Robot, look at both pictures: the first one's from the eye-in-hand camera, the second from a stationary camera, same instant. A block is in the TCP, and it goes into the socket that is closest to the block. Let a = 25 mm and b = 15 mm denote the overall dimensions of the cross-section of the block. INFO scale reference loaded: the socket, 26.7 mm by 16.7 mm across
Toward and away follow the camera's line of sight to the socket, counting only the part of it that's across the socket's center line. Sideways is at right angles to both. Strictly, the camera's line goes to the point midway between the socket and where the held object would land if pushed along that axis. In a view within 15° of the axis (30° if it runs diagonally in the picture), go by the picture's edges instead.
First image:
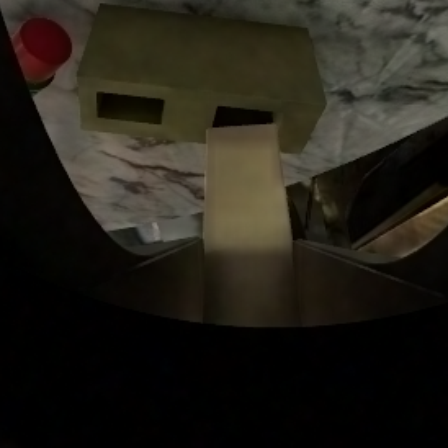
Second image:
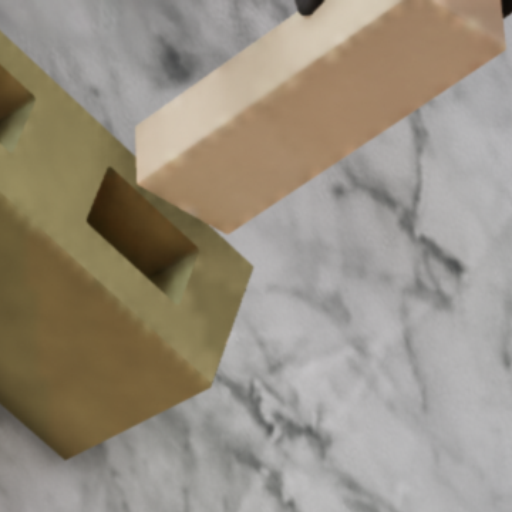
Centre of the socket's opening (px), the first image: (247, 122)
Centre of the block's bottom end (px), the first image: (243, 138)
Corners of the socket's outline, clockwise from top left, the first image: (217, 105), (285, 113), (275, 138), (211, 130)
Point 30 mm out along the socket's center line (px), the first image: (252, 194)
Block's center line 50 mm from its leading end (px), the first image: (250, 284)
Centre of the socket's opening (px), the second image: (143, 235)
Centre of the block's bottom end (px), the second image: (180, 181)
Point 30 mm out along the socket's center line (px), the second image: (248, 177)
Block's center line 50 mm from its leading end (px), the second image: (362, 57)
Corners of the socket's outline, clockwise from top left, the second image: (108, 164), (200, 249), (178, 306), (85, 221)
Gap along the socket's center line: 12.0 mm
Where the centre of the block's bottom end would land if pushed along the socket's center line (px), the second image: (139, 204)
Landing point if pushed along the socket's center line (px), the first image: (241, 112)
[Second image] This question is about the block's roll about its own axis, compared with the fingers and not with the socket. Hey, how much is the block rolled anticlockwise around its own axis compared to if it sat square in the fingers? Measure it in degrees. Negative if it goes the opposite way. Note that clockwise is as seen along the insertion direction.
5
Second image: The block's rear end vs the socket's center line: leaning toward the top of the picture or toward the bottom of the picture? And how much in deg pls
Up, 4°
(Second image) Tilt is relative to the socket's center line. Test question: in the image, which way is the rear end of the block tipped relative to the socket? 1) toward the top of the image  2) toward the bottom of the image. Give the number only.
1
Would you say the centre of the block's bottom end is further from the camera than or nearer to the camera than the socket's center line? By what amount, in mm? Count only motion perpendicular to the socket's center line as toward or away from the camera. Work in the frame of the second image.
Further, 3.6 mm
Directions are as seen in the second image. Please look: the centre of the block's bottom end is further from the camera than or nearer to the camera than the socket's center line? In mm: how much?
Further, 3.6 mm
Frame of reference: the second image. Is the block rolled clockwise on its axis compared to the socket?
No
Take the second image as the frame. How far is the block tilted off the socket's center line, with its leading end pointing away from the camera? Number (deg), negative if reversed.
-5
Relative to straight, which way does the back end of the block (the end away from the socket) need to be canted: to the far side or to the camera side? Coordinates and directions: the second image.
Camera side
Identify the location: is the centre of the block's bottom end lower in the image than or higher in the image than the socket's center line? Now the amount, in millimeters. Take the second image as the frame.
Higher, 5.8 mm
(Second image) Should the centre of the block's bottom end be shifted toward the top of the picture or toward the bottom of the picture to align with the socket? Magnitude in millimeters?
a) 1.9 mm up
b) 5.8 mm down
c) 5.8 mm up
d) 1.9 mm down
b
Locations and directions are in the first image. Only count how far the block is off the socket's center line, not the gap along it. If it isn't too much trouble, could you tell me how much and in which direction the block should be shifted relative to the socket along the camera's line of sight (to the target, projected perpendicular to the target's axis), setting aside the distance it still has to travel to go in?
6.5 mm away from the camera
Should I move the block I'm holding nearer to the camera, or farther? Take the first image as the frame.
I should move it farther.
